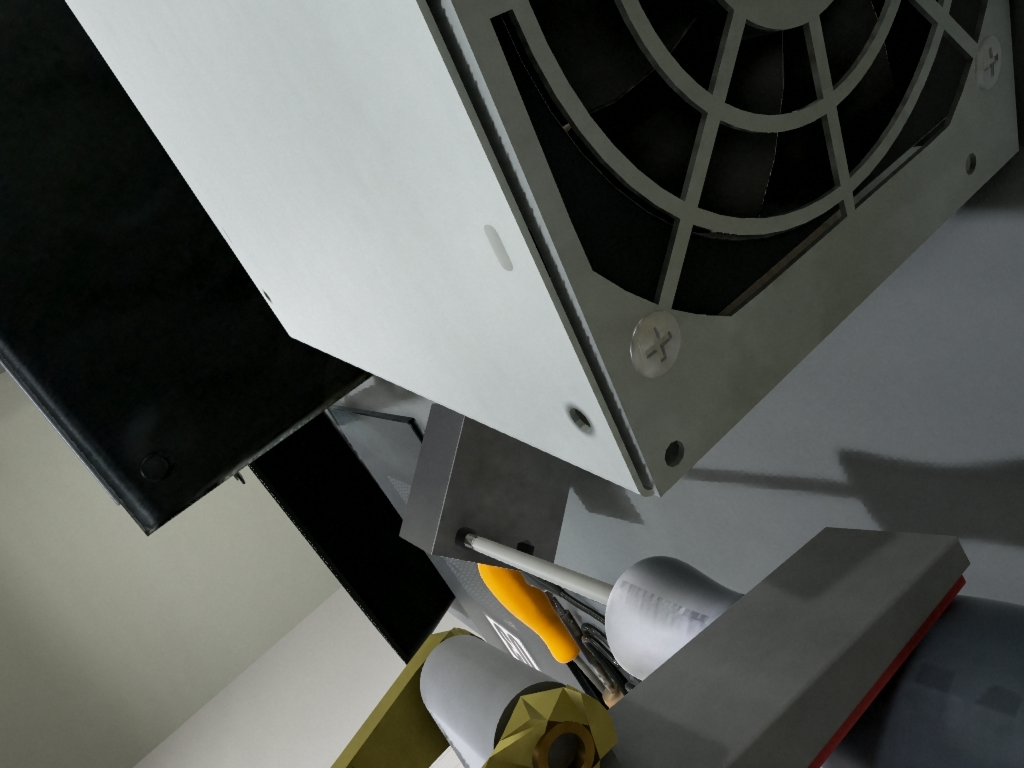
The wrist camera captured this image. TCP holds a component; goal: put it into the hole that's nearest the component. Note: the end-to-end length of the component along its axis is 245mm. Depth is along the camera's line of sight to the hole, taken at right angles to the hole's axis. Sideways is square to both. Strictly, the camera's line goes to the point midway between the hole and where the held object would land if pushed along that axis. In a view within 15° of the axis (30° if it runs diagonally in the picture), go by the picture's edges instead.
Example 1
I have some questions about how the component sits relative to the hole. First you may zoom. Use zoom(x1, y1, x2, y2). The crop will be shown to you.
zoom(430, 490, 530, 590)
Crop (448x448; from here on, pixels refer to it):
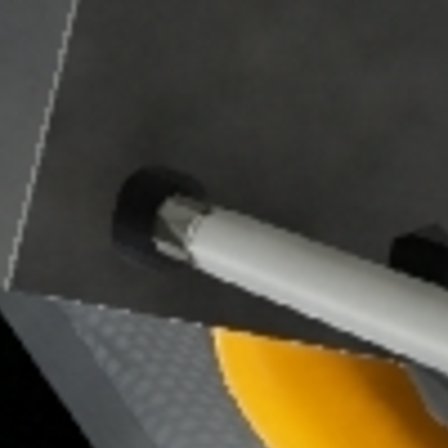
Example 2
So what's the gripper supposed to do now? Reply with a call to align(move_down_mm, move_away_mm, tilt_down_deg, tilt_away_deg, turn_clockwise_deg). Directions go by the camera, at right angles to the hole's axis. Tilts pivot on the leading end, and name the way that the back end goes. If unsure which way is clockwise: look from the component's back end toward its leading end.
align(0.1, 0.2, 1, -1, 0)
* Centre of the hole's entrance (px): (160, 218)
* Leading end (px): (164, 218)
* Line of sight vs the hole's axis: 22°
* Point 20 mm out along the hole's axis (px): (240, 254)
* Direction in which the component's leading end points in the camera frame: [-0.42, 0.06, 0.91]
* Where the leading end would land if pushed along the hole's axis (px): (159, 216)
